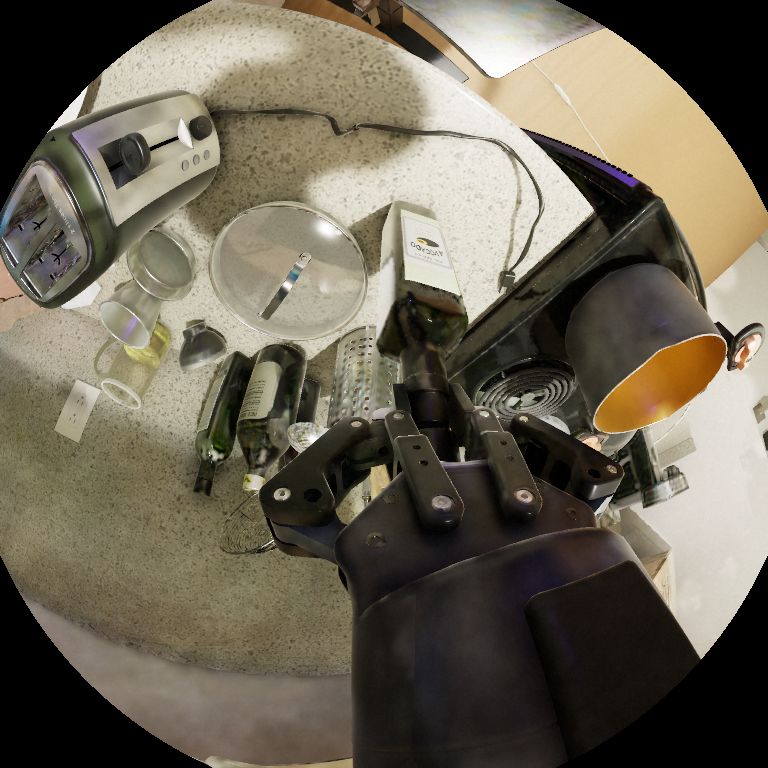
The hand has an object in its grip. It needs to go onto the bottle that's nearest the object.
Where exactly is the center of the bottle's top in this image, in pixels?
(428, 430)

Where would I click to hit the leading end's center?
(429, 439)

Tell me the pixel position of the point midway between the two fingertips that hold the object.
(424, 397)

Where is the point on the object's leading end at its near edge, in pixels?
(429, 427)

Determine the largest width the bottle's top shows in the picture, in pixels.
44 px

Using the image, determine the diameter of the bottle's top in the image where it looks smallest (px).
19 px

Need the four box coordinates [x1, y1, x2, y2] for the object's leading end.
[402, 426, 456, 450]

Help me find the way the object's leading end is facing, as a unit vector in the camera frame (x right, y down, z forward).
[-0.02, -0.80, 0.60]

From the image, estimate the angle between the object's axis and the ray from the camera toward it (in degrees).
65°

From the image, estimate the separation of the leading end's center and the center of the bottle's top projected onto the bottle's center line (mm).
6 mm

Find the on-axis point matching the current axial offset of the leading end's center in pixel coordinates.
(428, 440)

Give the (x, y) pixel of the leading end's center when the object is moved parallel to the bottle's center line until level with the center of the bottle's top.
(429, 430)

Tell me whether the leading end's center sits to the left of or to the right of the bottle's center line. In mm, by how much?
Right, 1 mm

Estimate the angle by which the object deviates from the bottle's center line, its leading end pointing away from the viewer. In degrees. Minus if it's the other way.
1

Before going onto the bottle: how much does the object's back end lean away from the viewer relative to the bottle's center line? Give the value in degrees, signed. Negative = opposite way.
-1

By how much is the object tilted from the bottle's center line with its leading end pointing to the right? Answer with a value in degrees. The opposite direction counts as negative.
-3

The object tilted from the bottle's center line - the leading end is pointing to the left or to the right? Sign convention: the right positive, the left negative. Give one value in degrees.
-3

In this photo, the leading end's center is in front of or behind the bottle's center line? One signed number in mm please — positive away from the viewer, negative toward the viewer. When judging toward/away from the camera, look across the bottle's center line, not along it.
0
